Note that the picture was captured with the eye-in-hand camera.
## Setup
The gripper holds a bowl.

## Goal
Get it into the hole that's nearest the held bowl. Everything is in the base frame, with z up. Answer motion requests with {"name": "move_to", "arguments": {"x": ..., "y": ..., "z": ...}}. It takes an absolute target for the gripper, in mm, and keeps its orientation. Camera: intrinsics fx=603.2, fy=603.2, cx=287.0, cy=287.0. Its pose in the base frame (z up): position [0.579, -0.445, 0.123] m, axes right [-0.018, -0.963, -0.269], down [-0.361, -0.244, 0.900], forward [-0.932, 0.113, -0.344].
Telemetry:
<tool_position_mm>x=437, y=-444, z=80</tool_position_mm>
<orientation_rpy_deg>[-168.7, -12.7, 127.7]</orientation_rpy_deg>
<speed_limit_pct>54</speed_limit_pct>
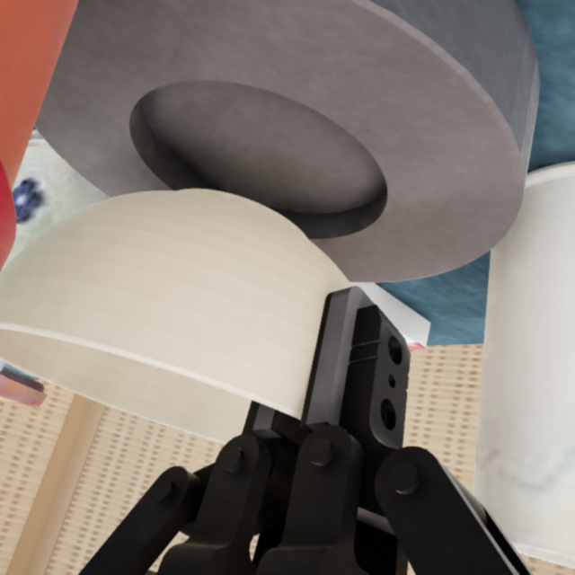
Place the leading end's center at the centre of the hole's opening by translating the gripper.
{"name": "move_to", "arguments": {"x": 453, "y": -448, "z": 67}}
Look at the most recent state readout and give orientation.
[-168.7, -12.7, 127.7]
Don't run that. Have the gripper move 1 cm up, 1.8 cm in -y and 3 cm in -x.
{"name": "move_to", "arguments": {"x": 407, "y": -462, "z": 90}}
